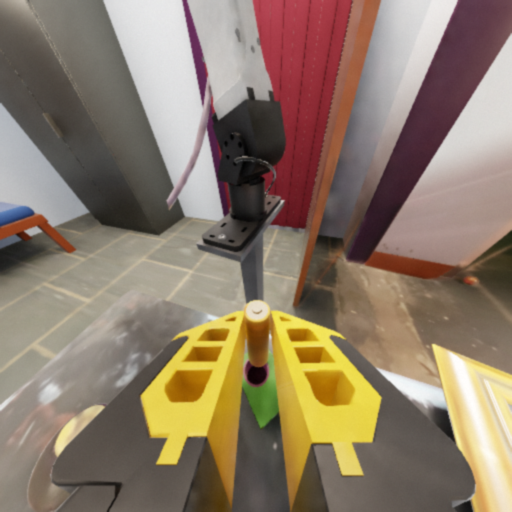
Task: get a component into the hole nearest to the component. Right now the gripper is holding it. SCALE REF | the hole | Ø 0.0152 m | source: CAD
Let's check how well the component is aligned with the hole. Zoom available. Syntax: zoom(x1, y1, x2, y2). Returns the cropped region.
zoom(210, 310, 310, 410)
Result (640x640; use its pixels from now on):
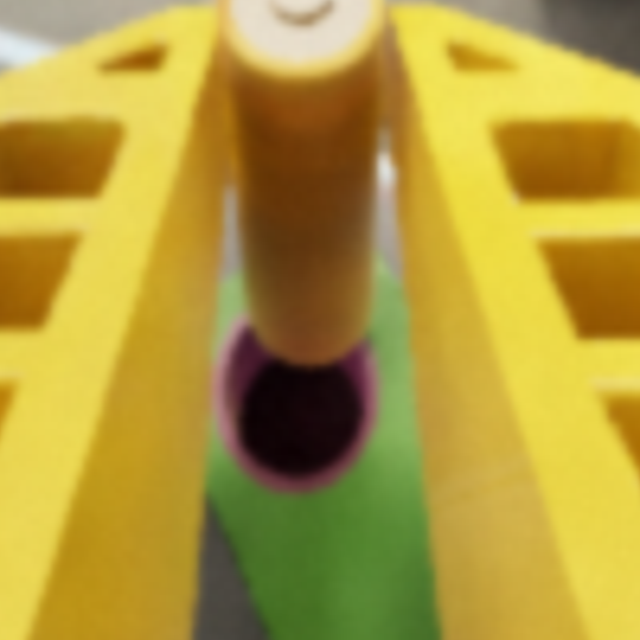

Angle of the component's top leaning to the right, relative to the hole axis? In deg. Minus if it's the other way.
1

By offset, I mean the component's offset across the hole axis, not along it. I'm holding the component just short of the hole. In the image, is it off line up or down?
up

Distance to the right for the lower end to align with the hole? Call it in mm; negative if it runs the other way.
-2

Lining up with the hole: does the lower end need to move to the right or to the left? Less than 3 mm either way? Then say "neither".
neither

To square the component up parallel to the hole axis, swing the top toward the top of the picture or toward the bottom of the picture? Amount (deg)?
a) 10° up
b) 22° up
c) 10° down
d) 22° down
c
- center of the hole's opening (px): [295, 384]
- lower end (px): [309, 295]
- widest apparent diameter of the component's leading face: 140 px
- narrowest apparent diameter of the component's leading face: 129 px
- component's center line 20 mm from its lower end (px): [306, 193]
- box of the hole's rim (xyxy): [224, 301, 368, 477]
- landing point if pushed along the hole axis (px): [309, 300]
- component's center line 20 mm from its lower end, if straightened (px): [304, 231]
